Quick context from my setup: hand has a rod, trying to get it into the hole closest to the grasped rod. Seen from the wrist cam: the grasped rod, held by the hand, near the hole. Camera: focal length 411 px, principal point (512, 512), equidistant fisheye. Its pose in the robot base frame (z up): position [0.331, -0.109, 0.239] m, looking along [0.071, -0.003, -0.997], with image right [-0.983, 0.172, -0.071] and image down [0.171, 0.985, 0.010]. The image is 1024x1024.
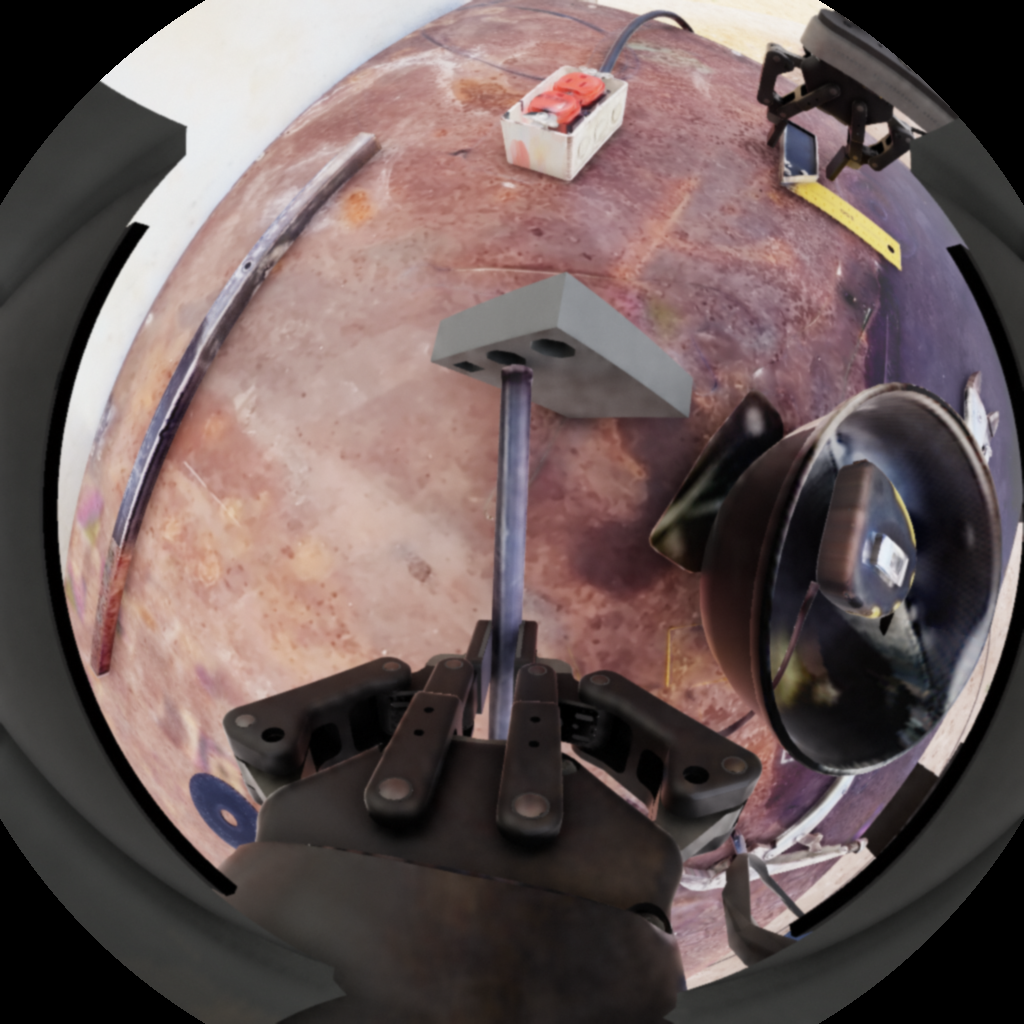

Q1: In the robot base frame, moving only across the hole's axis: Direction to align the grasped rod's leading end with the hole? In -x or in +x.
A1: +x
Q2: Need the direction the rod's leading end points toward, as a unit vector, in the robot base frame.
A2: [-0.21, -0.98, 0.01]
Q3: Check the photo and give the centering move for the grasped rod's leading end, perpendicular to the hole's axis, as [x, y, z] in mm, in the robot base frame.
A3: [4.7, -1.7, 1.1]
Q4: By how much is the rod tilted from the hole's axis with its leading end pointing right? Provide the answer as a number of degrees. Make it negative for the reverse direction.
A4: -8
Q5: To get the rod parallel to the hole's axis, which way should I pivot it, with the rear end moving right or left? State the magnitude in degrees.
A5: 8° left
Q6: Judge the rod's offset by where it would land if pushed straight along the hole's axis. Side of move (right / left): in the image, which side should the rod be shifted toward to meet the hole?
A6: Left
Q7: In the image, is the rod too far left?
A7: No
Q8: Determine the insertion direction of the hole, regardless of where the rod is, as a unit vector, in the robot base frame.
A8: [-0.35, -0.94, 0.00]
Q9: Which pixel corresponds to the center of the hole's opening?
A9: (505, 358)
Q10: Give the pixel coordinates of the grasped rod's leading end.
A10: (517, 367)
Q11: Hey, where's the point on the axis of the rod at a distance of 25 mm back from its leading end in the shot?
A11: (514, 429)
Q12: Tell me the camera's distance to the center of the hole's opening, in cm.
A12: 16.6 cm
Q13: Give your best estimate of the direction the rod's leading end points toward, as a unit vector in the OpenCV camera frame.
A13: [0.04, -1.00, -0.02]
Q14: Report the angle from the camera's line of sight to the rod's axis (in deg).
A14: 71
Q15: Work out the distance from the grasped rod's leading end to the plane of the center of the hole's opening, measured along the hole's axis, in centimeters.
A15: 0.29
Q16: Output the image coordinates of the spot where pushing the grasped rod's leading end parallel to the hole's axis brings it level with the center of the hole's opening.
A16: (518, 361)
